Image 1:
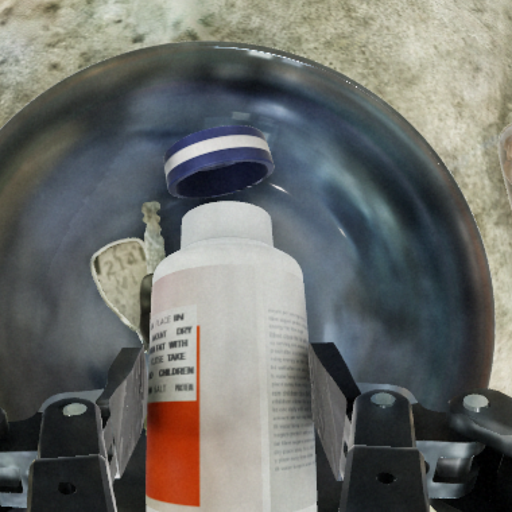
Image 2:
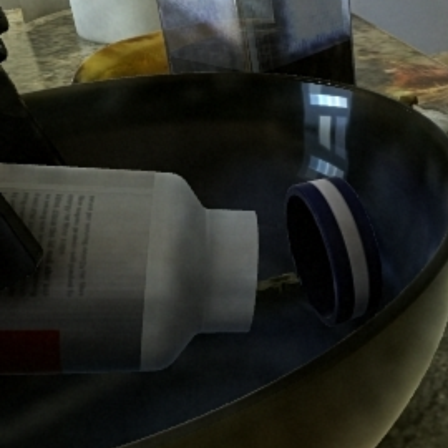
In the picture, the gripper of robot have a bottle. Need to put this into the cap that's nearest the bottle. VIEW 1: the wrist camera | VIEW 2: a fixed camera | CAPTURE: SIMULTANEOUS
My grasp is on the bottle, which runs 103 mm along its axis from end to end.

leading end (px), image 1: (226, 223)
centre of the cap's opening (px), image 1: (221, 181)
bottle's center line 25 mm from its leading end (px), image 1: (227, 290)
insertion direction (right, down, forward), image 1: [-0.21, -0.93, 0.29]
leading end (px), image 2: (250, 270)
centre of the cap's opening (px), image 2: (309, 256)
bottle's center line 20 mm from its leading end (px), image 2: (171, 269)
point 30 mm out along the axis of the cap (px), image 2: (199, 290)
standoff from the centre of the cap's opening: 15.9 mm
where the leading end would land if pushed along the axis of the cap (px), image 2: (306, 253)
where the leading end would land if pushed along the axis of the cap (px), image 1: (216, 181)

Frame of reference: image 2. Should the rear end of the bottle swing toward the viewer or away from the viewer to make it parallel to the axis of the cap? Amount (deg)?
toward, 4 degrees

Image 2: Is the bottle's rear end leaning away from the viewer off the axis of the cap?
yes

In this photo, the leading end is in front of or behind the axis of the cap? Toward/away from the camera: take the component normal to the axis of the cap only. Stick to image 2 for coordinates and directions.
behind

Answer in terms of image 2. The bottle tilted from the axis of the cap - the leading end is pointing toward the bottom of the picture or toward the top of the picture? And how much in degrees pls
down, 18 degrees

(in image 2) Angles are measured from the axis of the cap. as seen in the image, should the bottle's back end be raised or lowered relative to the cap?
it should be lowered.
